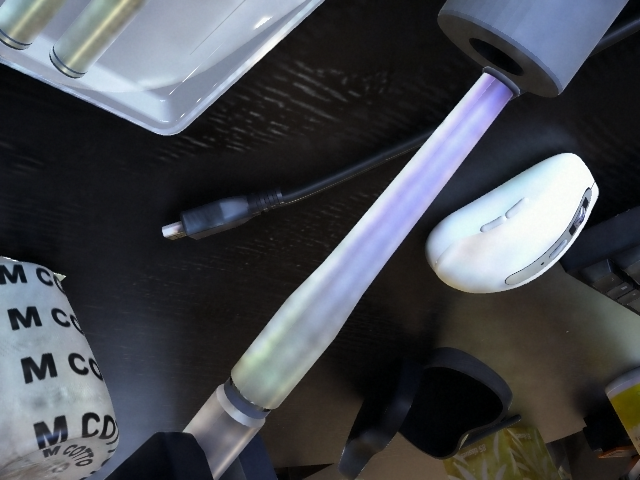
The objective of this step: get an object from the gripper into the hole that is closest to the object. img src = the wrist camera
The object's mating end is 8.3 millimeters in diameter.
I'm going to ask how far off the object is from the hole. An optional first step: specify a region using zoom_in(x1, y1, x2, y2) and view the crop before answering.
zoom_in(310, 0, 600, 290)
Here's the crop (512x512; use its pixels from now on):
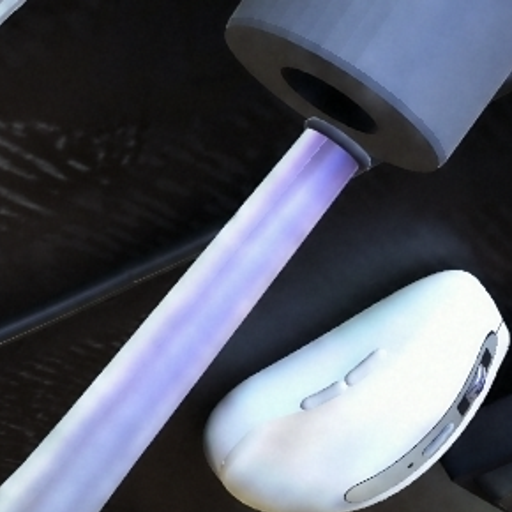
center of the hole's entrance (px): [328, 101]
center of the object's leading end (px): [341, 139]
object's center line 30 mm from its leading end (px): [102, 435]
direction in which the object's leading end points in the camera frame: [0.60, -0.77, -0.20]
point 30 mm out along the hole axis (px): [130, 386]
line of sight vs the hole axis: 77.3°
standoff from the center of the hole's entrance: 4 mm
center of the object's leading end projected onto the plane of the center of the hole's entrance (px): [372, 95]
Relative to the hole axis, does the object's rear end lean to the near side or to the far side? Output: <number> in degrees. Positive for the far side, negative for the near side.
1.1
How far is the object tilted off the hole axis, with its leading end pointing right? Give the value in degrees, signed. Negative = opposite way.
3.9
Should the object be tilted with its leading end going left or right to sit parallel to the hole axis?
left
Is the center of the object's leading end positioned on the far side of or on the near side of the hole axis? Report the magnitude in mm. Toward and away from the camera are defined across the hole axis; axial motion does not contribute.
near side, 9 mm
